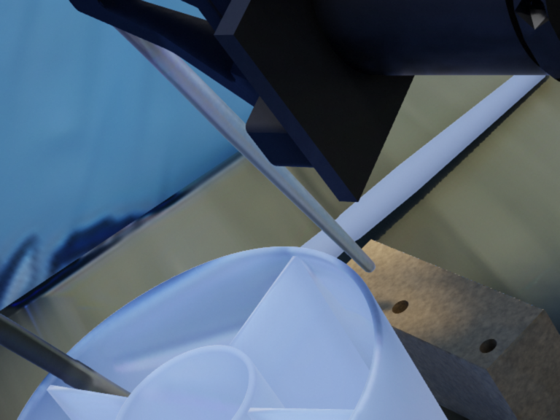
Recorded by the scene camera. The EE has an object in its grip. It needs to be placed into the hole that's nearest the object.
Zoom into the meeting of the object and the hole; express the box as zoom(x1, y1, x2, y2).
zoom(240, 180, 420, 360)
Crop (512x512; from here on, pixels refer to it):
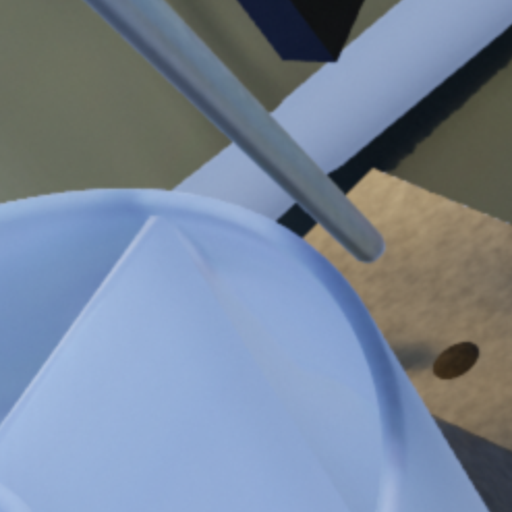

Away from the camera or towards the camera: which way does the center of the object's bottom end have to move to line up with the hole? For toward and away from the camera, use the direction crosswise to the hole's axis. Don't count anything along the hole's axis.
away

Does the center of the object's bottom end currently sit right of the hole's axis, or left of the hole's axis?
left

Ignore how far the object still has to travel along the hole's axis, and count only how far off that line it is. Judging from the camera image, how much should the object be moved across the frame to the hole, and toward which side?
1 mm toward the right

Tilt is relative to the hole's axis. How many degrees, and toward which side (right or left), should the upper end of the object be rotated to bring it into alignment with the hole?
10° to the right

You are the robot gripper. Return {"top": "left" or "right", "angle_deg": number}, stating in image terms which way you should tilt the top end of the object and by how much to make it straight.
{"top": "right", "angle_deg": 10}

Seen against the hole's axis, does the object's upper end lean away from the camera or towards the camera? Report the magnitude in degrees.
towards, 2 deg

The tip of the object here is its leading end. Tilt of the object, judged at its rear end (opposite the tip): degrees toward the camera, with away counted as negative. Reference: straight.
2°
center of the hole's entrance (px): [456, 360]
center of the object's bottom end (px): [376, 254]
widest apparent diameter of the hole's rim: 52 px
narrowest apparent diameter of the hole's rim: 30 px
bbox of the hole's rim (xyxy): [432, 341, 479, 379]
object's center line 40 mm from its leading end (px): [164, 39]
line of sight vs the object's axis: 54 deg
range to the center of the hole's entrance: 67.7 cm
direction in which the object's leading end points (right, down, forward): [0.59, 0.59, 0.54]
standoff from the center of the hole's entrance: 20 mm
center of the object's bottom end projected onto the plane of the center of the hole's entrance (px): [454, 376]
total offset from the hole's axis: 3 mm
